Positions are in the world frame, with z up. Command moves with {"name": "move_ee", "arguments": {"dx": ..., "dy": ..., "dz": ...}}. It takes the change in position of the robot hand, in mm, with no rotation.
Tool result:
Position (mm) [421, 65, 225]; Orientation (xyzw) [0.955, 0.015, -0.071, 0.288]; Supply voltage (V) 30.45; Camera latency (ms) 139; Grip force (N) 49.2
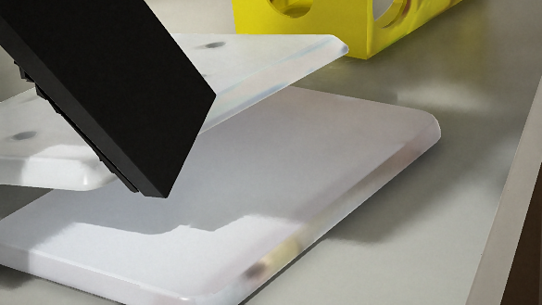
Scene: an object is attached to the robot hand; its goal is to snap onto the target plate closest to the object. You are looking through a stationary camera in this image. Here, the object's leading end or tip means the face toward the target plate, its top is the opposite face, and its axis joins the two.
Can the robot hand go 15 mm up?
{"name": "move_ee", "arguments": {"dx": 0, "dy": 0, "dz": 15}}
